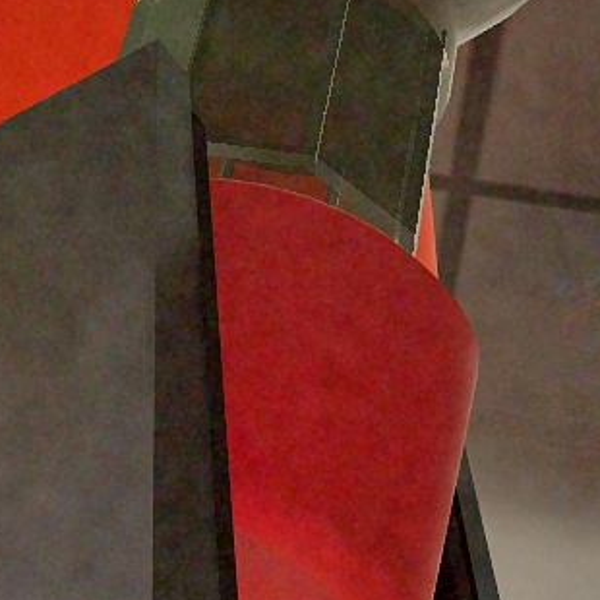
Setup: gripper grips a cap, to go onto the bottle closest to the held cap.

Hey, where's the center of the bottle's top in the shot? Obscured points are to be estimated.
(243, 253)
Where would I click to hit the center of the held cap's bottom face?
(260, 303)
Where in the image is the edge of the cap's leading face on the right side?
(471, 364)
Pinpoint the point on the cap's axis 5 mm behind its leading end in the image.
(243, 361)
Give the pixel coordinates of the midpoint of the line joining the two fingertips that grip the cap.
(227, 302)
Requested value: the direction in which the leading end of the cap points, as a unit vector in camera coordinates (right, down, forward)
[0.29, -0.77, 0.57]
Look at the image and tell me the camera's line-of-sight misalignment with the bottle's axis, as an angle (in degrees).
55°
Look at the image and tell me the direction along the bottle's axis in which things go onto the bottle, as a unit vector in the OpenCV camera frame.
[0.23, -0.78, 0.59]
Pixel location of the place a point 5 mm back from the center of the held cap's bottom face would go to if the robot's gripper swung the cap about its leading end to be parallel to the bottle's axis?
(247, 362)
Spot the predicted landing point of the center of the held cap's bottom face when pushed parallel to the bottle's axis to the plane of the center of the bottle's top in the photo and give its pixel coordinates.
(270, 258)
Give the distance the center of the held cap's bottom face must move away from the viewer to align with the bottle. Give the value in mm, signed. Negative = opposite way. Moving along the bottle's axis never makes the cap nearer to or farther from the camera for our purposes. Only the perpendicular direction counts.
0.2
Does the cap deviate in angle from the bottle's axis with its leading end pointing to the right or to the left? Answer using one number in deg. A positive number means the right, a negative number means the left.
4
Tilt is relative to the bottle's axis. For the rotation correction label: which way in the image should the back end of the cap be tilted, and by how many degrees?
Right, 4°
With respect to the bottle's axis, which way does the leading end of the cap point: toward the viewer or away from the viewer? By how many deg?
Toward, 1°
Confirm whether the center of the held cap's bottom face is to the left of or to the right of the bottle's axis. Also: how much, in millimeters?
Right, 2.0 mm
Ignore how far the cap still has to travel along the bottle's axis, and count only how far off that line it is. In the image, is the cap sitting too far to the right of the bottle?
Yes
